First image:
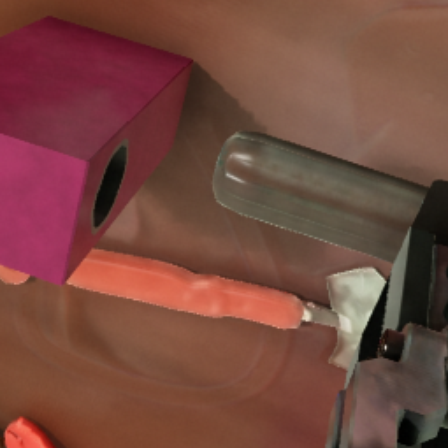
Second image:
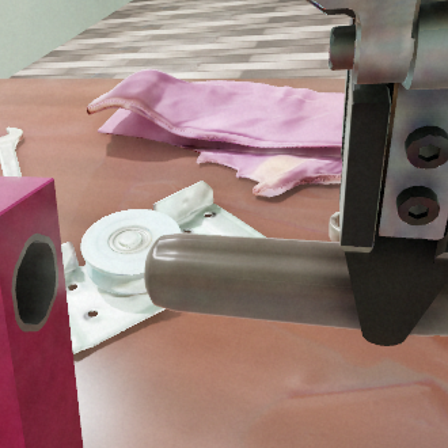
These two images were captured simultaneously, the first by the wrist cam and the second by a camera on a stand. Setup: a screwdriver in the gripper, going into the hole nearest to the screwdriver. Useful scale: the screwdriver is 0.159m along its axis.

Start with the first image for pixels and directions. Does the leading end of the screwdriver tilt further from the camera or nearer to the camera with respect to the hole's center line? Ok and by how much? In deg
1° further
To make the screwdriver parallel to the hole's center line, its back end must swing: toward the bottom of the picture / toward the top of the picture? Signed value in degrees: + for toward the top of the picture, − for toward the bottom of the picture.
1
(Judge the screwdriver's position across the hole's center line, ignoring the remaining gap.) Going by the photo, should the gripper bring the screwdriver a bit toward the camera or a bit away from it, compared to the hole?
A bit away from the camera, 5.6 mm.
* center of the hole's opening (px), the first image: (110, 186)
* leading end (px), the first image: (218, 162)
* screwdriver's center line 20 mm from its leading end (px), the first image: (296, 187)
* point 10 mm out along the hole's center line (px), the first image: (147, 198)
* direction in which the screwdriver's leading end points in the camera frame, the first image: [-0.95, -0.29, 0.14]
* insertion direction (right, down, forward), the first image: [-0.95, -0.29, 0.12]
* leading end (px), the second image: (149, 270)
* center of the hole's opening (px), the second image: (37, 282)
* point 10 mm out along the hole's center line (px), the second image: (73, 286)
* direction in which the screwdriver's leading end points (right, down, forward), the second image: [-0.92, -0.04, 0.40]
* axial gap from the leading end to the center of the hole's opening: 25.3 mm
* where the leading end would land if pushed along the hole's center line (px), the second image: (61, 262)
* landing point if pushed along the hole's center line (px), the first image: (123, 132)
